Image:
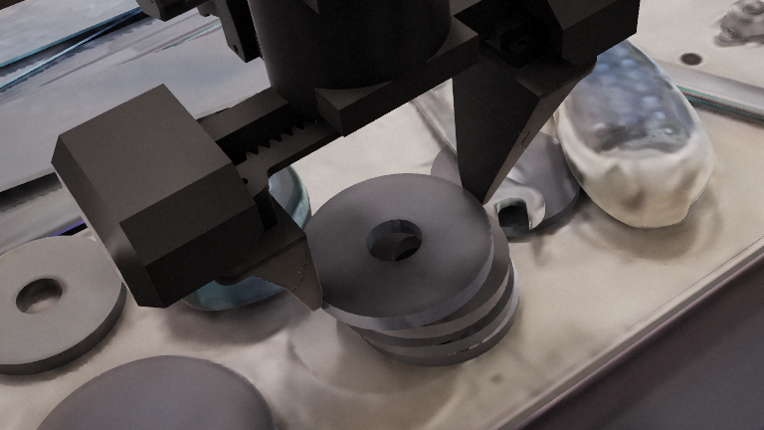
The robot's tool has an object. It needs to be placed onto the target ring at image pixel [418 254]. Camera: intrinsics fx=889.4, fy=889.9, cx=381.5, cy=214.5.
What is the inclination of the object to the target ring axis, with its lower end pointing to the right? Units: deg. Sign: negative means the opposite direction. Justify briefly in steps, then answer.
Lower end at (397, 253)
10 mm back along its center line: (393, 235)
If it were straight, that would be at (395, 235)
The difference has a component of 1.7 px to the left
At about 2.65 px/mm, that's 1.7 / 2.65 = 0.6 mm
Its back end leans asin(0.6 / 10) = 3° that way, so its lower end points to the right
So: +3
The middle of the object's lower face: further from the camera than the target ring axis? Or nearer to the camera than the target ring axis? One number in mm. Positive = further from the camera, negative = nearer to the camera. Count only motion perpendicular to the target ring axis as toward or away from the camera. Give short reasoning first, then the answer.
Lower end at (397, 253), target ring at (418, 254)
Gap along the axis ≈ 17.4 mm
Pushed straight on, it lands at (400, 282)
Its miss has a component of 26.4 px nearer to the camera
Scale that way ≈ 1.86 px/mm
Offset = 26.4 / 1.86 = 14.2 mm
So: -14.2
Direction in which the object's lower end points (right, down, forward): [0.15, 0.70, 0.70]
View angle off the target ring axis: 42°
